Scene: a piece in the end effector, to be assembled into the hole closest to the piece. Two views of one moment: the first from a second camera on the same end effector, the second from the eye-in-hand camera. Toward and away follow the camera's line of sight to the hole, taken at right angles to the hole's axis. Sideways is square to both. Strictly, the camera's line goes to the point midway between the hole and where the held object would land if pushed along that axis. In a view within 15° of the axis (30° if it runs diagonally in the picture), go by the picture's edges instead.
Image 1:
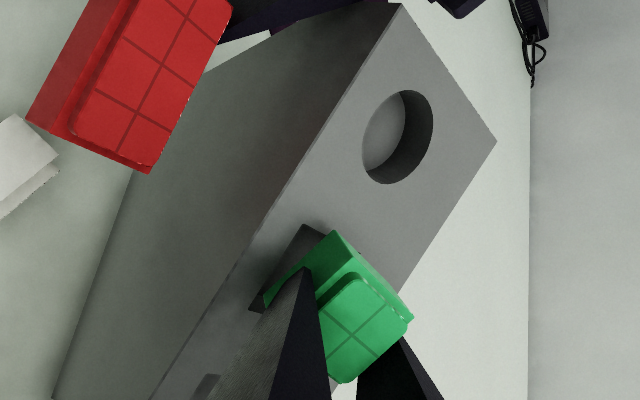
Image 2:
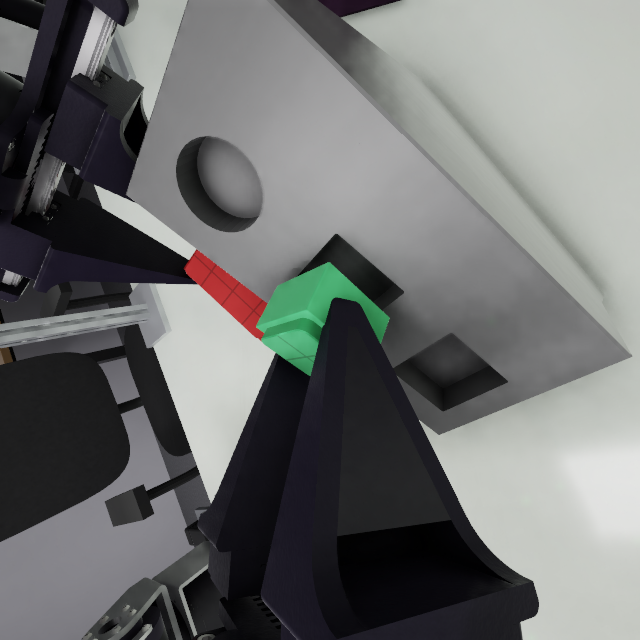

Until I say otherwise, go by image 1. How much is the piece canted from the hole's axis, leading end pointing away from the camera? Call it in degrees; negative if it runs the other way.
+18
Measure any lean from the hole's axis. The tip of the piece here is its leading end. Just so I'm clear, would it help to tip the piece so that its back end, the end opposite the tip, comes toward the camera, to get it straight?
No
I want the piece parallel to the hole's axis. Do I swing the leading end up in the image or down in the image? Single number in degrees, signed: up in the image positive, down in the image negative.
-12
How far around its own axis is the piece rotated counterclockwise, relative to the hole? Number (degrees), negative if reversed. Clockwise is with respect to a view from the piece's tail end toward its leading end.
-11
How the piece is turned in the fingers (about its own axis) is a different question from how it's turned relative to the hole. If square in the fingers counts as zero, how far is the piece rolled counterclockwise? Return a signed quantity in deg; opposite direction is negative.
-10
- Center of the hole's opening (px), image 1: [308, 279]
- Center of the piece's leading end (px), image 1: [328, 290]
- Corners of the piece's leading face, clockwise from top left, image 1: [261, 295], [333, 228], [390, 285], [324, 345]
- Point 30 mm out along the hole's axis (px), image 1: [362, 332]
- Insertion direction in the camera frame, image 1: [-0.56, -0.38, 0.73]
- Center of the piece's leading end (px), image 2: [331, 301]
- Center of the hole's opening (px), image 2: [342, 290]
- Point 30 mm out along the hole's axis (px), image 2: [322, 339]
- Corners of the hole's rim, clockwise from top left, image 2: [336, 232], [405, 292], [348, 336], [286, 288]
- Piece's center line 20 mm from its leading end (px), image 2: [311, 347]
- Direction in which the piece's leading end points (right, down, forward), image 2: [0.36, -0.81, 0.47]
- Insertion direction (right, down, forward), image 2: [0.27, -0.60, 0.75]
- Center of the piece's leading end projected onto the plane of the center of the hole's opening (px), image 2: [337, 286]
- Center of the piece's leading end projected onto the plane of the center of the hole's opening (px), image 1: [311, 273]
